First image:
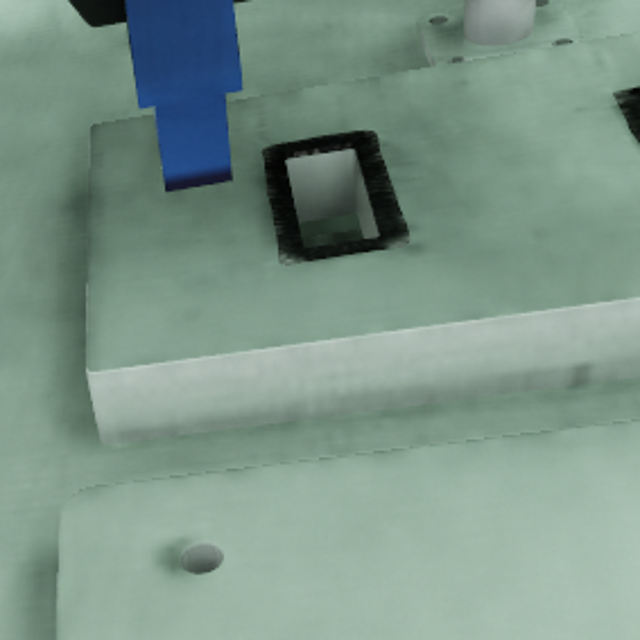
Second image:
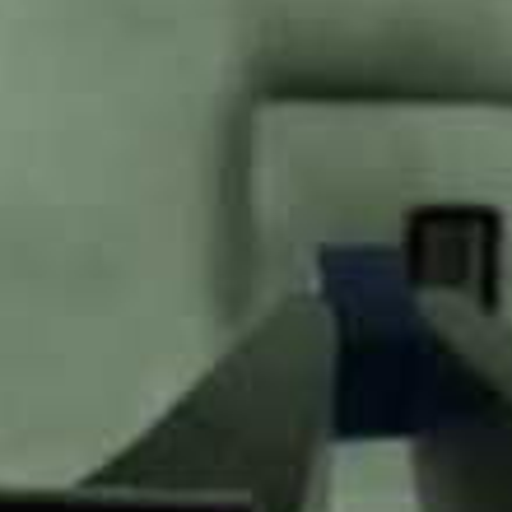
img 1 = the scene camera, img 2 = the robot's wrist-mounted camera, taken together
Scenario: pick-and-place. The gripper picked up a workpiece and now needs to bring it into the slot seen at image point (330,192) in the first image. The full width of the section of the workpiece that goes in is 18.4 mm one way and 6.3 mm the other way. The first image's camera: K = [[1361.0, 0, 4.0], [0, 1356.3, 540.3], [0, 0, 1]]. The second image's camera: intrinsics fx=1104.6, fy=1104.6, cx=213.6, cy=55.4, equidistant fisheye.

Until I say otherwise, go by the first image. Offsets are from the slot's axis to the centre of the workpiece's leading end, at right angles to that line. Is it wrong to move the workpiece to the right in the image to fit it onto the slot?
No
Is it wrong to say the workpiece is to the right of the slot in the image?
Yes
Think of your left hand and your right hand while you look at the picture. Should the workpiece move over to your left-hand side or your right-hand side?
It should move over to the right-hand side.
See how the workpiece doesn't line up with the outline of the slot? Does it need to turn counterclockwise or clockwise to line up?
clockwise
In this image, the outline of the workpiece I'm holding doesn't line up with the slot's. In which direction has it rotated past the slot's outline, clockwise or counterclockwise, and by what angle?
Counterclockwise, 3°.
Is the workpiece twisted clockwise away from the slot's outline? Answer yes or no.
No
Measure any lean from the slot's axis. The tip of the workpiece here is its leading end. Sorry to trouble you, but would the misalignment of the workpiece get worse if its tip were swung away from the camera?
Yes
